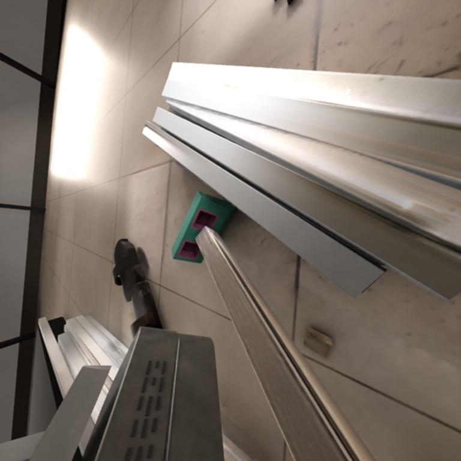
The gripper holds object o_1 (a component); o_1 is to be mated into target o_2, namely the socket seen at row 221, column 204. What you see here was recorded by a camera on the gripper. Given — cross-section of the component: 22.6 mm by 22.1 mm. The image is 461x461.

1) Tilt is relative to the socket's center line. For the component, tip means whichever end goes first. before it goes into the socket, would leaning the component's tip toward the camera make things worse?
yes
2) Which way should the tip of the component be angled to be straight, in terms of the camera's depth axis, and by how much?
Away from the camera, 3.0°
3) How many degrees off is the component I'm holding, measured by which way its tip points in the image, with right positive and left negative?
-2.1°
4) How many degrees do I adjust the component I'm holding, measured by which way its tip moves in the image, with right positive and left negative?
2.1°
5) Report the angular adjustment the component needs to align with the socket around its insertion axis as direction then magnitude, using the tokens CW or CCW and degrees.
CCW 13.2
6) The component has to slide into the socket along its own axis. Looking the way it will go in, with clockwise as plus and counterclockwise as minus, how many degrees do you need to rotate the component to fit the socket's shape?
-13.2°
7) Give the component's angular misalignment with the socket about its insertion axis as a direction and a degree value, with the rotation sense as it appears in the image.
clockwise 13.2 deg
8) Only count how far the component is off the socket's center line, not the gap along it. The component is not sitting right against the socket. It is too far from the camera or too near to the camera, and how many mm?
Too far from the camera, by 16 mm.
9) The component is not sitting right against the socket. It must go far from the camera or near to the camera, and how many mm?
Near to the camera, by 16 mm.
